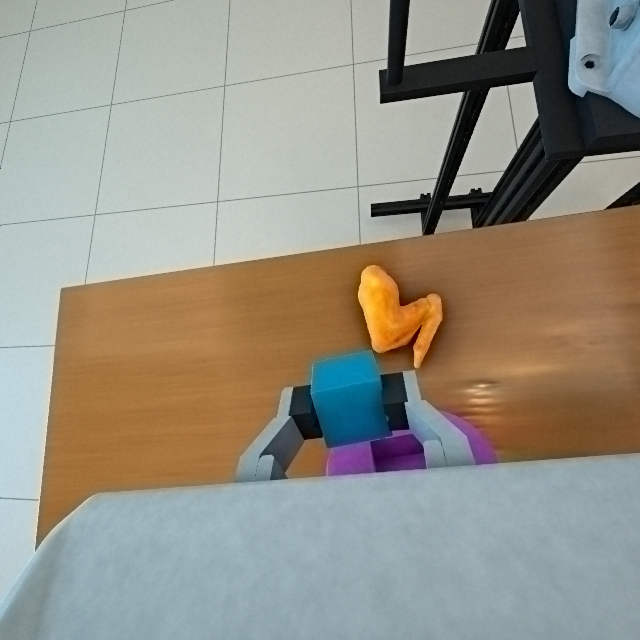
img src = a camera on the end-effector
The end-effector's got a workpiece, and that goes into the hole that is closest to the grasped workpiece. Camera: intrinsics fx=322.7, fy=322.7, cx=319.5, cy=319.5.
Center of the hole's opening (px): (405, 457)
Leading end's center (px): (356, 423)
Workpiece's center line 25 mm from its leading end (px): (345, 376)
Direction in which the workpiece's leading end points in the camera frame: [0.24, 0.91, 0.32]
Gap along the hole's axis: 27 mm
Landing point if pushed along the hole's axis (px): (368, 467)
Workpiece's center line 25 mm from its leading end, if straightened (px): (345, 377)
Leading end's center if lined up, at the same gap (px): (396, 412)
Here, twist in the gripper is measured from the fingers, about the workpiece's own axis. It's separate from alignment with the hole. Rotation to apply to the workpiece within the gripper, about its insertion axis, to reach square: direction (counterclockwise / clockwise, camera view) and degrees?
clockwise, 7.5°
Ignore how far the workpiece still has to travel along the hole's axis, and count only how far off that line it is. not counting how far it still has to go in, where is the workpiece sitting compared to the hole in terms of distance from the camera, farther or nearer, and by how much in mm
nearer, 2 mm
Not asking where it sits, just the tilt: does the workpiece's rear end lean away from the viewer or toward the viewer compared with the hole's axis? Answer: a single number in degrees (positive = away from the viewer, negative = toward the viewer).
0.7
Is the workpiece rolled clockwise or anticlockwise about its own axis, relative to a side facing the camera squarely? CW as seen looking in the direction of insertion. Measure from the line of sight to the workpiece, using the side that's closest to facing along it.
Clockwise
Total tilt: 0.7°
